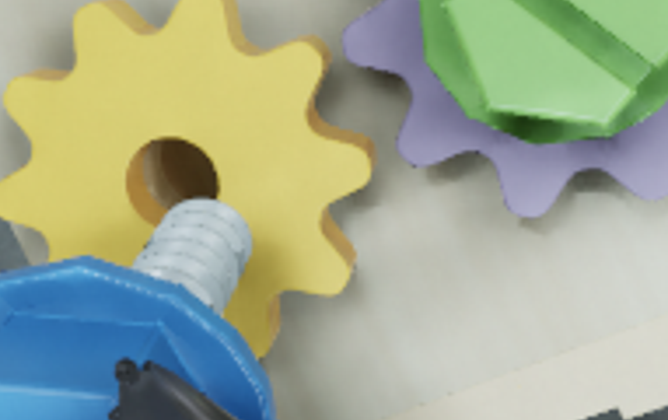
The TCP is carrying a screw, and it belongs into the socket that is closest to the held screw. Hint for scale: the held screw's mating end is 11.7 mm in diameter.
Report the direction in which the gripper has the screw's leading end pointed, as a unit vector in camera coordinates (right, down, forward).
[0.26, -0.34, 0.90]
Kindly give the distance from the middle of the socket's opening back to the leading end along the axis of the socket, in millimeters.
14.8 mm
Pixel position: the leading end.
[212, 236]
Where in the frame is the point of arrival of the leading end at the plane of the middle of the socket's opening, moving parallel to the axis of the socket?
[236, 208]
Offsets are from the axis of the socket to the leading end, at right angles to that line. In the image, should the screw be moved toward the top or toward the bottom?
Top
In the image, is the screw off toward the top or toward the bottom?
Bottom
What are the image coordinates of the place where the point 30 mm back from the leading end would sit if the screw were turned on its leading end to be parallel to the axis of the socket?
[148, 315]
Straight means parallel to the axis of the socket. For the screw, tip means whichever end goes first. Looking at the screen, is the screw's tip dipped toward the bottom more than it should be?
No
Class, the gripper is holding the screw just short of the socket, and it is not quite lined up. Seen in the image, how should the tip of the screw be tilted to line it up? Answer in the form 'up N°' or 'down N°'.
down 8°
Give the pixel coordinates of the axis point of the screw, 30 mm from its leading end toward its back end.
[147, 352]
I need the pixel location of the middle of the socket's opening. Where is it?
[171, 184]
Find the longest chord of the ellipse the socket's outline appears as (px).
97 px
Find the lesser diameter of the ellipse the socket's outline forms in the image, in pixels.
90 px
